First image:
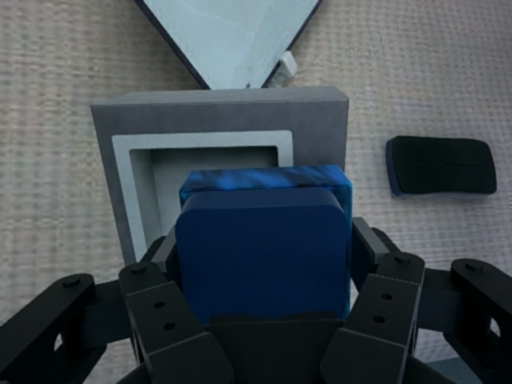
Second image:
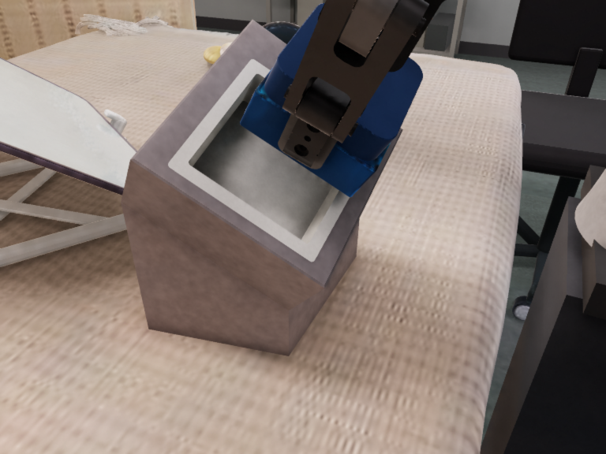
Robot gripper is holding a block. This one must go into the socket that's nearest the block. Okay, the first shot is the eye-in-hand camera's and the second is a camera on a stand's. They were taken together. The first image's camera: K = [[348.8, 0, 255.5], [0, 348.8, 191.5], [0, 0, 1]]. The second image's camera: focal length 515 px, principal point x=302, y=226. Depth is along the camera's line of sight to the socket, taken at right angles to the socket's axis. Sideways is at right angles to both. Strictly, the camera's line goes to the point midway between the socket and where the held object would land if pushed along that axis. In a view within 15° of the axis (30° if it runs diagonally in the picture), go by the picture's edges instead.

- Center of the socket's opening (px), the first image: x=211, y=214
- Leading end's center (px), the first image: x=268, y=233
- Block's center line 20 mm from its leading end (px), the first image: x=270, y=255
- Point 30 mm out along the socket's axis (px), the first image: x=197, y=248
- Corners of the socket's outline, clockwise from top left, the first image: x=128, y=148, x=283, y=145, x=284, y=273, x=151, y=272
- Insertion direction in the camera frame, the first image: [0.07, -0.39, 0.92]
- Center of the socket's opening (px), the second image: x=283, y=153
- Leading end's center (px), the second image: x=322, y=119
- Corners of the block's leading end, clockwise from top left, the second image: x=296, y=48, x=394, y=116, x=352, y=200, x=237, y=123
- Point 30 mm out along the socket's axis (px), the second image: x=308, y=120
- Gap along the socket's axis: 5.2 mm
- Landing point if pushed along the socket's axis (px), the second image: x=318, y=125
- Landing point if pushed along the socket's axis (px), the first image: x=269, y=228
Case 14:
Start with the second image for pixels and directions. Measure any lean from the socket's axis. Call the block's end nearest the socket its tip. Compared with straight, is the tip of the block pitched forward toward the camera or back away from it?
The tip is pitched forward toward the camera.
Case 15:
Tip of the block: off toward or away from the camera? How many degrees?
Toward, 4°
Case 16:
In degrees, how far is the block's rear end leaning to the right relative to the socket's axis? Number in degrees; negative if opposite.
-3
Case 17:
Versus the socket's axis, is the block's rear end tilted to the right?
No
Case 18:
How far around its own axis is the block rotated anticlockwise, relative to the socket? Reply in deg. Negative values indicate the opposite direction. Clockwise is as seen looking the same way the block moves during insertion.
0
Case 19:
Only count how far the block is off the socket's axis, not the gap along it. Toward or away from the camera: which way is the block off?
Away from the camera
